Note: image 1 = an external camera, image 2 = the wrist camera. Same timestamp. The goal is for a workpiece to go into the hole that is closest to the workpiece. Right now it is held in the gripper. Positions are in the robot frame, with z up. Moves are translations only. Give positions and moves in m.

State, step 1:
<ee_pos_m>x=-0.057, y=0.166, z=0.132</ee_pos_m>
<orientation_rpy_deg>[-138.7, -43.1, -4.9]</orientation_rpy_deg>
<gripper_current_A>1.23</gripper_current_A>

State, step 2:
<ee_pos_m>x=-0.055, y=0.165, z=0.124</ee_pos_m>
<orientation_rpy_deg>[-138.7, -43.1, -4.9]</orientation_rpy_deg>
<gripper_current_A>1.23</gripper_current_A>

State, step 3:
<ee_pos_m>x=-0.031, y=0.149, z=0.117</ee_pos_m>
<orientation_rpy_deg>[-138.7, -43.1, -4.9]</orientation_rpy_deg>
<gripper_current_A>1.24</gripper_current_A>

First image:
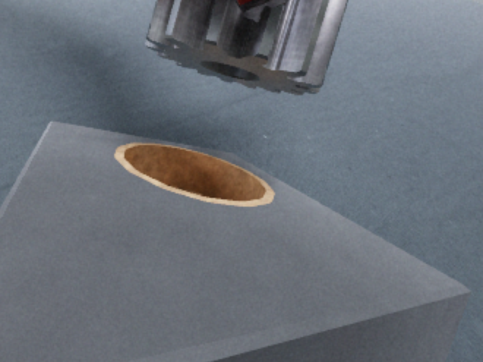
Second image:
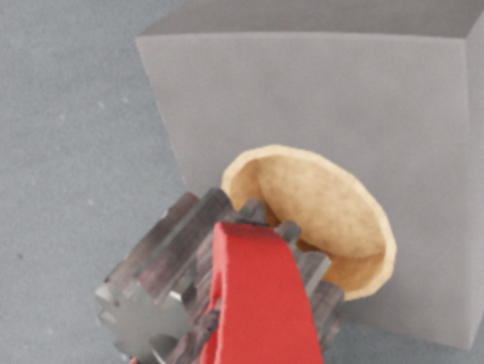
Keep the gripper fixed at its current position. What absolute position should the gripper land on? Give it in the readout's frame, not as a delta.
x=-0.031, y=0.149, z=0.117
